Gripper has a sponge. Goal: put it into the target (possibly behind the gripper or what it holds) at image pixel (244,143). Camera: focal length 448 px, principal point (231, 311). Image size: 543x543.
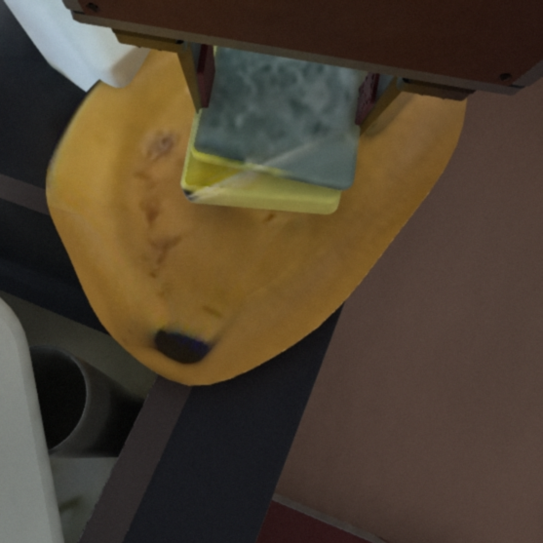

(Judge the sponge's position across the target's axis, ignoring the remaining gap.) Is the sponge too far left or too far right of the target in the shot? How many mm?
Right, 18.5 mm
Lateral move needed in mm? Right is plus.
-18.5 mm
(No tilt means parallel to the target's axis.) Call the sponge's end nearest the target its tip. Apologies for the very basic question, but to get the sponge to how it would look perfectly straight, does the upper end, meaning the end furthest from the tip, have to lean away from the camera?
Yes
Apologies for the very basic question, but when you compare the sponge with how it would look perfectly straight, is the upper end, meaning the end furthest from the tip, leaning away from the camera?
No
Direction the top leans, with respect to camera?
Toward the camera.
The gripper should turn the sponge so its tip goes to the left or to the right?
So the tip goes to the left.
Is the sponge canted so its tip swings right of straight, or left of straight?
Right
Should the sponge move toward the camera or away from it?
toward
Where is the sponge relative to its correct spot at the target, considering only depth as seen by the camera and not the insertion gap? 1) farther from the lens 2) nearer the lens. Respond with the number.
1
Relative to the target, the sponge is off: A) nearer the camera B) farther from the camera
B
